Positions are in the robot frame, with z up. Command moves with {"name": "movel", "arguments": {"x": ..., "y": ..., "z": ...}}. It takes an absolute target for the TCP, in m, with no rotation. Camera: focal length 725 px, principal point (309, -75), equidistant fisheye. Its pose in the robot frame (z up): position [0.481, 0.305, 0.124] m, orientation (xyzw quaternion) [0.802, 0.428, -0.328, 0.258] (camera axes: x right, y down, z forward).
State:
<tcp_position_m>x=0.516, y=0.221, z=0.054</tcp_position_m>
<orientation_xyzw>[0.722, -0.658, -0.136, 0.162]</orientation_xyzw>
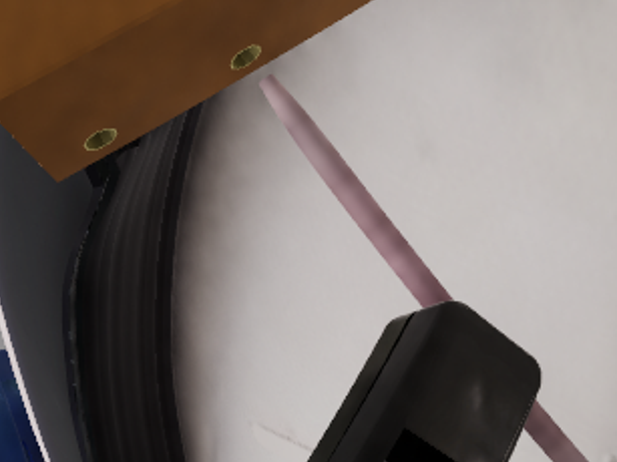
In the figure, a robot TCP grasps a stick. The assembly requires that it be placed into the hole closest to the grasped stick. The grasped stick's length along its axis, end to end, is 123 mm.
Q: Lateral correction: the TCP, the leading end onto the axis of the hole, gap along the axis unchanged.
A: {"name": "movel", "arguments": {"x": 0.516, "y": 0.220, "z": 0.054}}
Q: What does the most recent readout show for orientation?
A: [0.722, -0.658, -0.136, 0.162]
